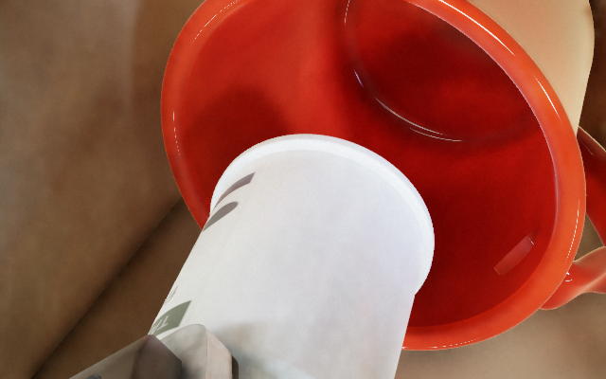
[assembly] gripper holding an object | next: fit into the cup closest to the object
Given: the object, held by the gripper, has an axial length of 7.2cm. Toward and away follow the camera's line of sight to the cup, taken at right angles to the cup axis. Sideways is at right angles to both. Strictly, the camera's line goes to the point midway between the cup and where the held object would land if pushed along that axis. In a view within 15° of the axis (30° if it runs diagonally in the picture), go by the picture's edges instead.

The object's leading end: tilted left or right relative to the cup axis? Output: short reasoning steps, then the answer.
Leading end at (321, 228)
30 mm back along its center line: (281, 333)
If it were straight, that would be at (249, 328)
The difference has a component of 28.2 px right
At about 5.86 px/mm, that's 28.2 / 5.86 = 4.8 mm
Its rear end leans asin(4.8 / 30) = 9° that way, so its leading end points left
Answer: Left
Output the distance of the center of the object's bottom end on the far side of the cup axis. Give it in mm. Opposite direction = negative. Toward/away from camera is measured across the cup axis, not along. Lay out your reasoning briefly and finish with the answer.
Leading end at (321, 228), cup at (345, 185)
Gap along the axis ≈ 5.9 mm
Pushed straight in, it lands at (333, 212)
Its miss has a component of 29.5 px away from the camera
Scale that way ≈ 3.61 px/mm
Offset = 29.5 / 3.61 = 8.2 mm
Answer: 8.2
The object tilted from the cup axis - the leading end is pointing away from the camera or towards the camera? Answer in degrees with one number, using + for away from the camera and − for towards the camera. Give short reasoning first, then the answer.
If it were straight, the object would be seen about 45° from end-on
It's seen about 39° from end-on
Its rear end leans 45 - 39 = 6° towards the camera, so its leading end points away from the camera
Answer: 6
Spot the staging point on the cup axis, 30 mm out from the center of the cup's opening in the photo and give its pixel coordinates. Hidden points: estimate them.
(277, 278)
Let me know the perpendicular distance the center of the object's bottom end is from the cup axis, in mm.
8.3
